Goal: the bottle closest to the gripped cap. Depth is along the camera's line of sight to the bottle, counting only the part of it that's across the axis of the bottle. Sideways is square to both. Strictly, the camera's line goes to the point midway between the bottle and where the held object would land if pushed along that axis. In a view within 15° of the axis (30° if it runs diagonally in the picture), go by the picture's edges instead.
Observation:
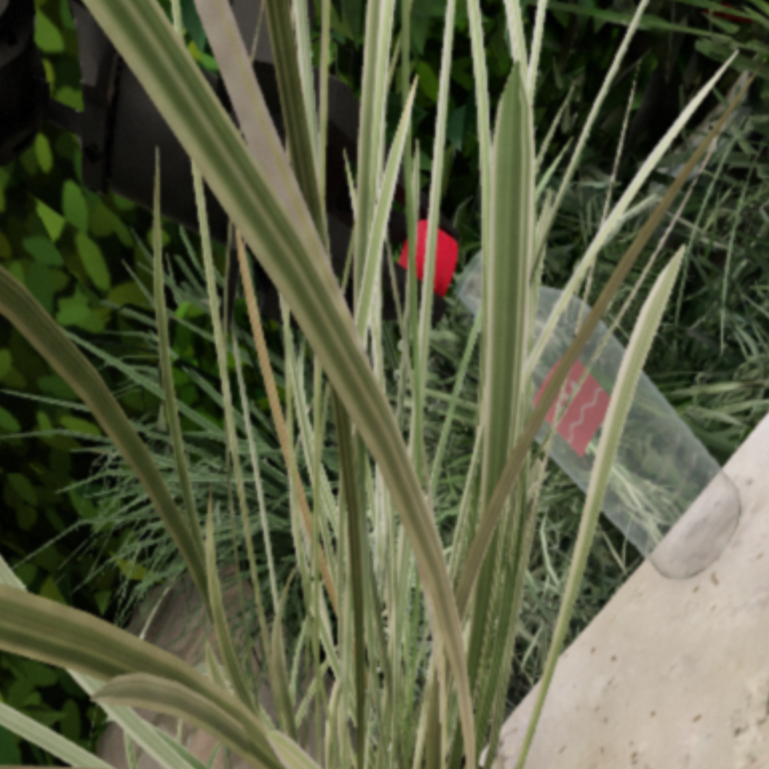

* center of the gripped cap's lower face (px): (441, 276)
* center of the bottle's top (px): (472, 272)
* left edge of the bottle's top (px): (456, 296)
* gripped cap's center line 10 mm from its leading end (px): (423, 264)
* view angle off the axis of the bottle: 72 degrees
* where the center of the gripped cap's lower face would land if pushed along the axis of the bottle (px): (456, 293)

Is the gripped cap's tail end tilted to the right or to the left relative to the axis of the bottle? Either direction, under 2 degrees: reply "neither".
left

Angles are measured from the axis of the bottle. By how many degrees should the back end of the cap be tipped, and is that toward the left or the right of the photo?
13°, toward the right.

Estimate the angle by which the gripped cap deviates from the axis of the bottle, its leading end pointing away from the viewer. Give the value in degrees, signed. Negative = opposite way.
0

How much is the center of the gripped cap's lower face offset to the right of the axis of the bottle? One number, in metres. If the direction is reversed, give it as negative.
-0.0117

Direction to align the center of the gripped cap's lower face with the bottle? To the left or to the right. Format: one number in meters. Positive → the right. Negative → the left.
+0.0117
